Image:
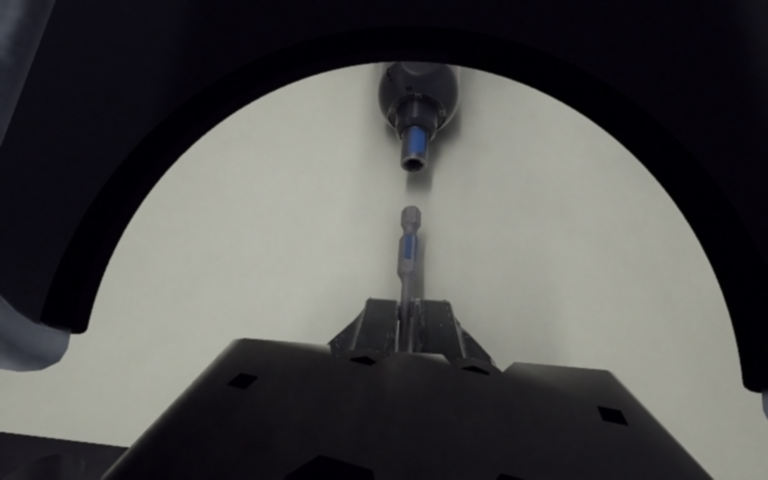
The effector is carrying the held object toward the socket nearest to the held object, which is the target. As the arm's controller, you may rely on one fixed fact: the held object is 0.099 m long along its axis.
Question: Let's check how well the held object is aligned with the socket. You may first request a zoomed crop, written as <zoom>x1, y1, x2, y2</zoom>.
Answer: <zoom>300, 140, 480, 320</zoom>
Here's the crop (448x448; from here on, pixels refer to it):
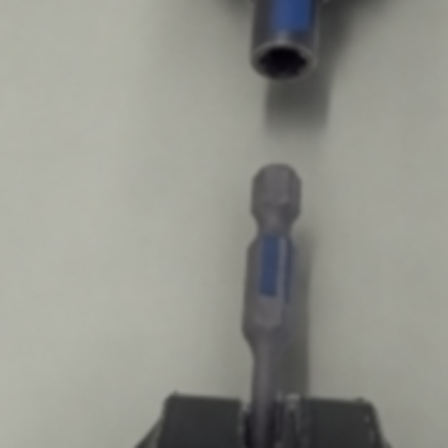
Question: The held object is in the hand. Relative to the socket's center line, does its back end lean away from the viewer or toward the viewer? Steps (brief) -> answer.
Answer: If it were straight, the held object would be seen about 61° from end-on
It's seen about 56° from end-on
Its back end leans 61 - 56 = 5° toward the viewer, so its leading end points away from the viewer
Final answer: toward
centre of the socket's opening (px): [282, 62]
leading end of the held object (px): [277, 173]
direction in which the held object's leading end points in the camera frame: [0.09, -0.87, 0.48]
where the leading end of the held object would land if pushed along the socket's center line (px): [284, 65]
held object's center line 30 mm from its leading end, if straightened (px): [264, 372]
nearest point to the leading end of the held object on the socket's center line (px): [275, 171]
